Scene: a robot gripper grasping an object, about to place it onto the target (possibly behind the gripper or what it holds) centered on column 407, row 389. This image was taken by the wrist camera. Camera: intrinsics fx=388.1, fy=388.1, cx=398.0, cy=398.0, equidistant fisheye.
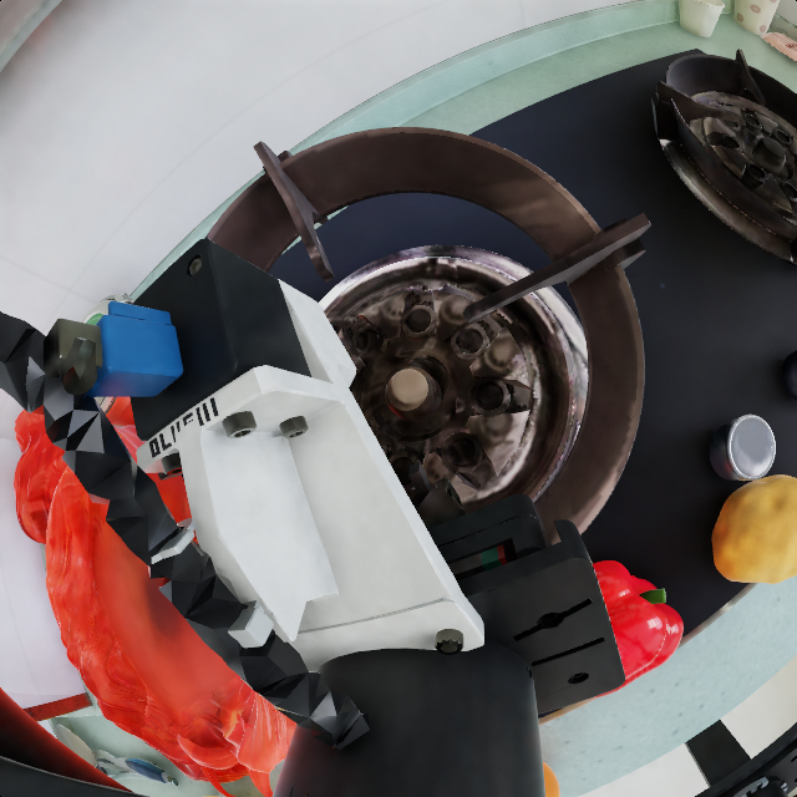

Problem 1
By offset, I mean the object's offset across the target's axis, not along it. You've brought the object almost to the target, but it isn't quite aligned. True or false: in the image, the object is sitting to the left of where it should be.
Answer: False
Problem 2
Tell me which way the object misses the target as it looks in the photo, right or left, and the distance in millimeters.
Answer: Right, 2 millimeters
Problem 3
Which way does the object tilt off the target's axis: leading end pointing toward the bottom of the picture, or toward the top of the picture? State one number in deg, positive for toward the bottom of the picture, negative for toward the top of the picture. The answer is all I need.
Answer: -14
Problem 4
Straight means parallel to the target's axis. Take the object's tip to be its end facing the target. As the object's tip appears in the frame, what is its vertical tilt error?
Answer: Tip tilted up
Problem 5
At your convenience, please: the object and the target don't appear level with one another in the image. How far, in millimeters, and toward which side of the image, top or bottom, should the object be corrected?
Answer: Toward the bottom, 4 mm
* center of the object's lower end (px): [396, 370]
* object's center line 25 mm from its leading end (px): [382, 368]
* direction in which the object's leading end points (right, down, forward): [0.27, -0.03, 0.96]
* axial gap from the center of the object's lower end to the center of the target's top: 27 mm
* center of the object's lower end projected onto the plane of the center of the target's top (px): [410, 383]
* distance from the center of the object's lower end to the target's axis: 4 mm
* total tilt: 14°
